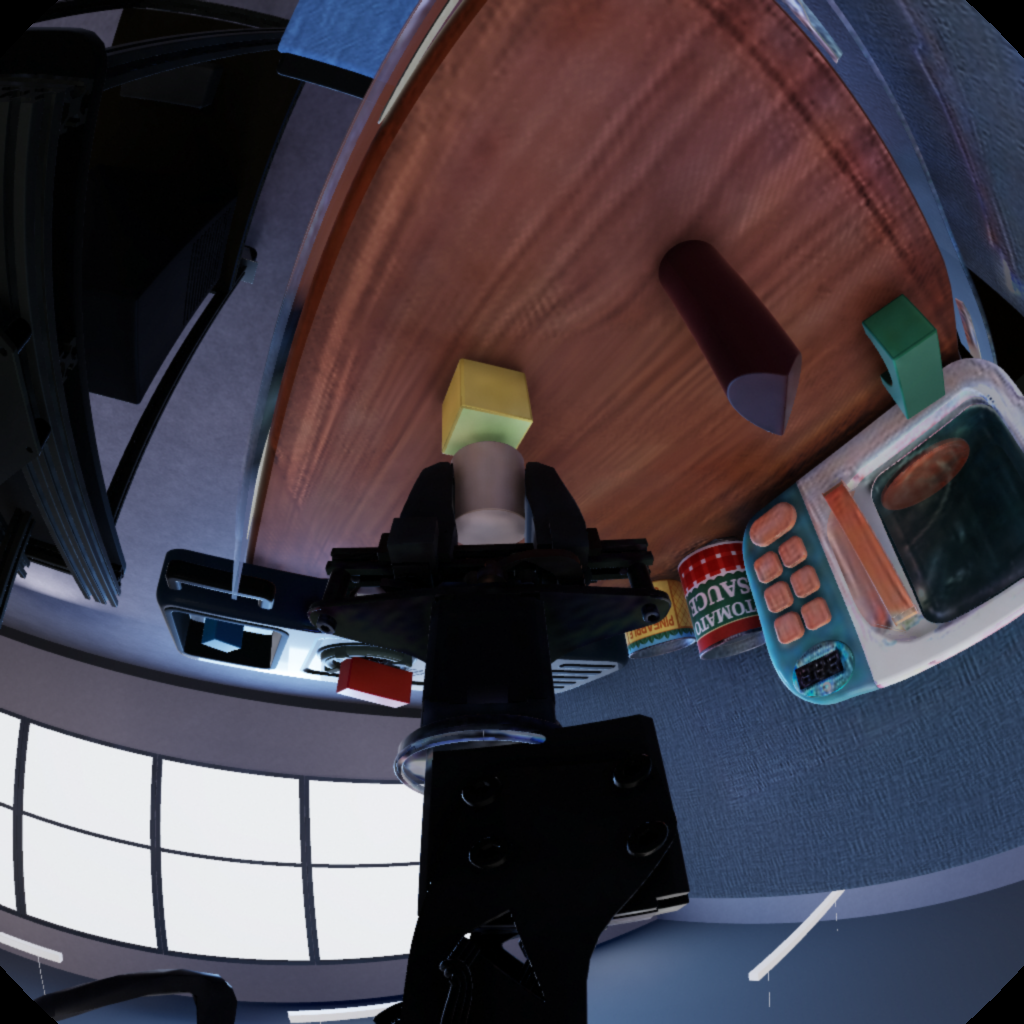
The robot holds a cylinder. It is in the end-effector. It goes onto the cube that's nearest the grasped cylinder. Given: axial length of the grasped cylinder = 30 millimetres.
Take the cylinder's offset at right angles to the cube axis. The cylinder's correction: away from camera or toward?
Toward the camera.
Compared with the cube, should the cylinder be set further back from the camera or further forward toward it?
Further forward
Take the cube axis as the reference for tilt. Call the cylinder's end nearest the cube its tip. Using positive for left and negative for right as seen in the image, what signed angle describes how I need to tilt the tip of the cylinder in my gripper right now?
2°
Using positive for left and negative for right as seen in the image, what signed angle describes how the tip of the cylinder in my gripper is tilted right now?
-2°
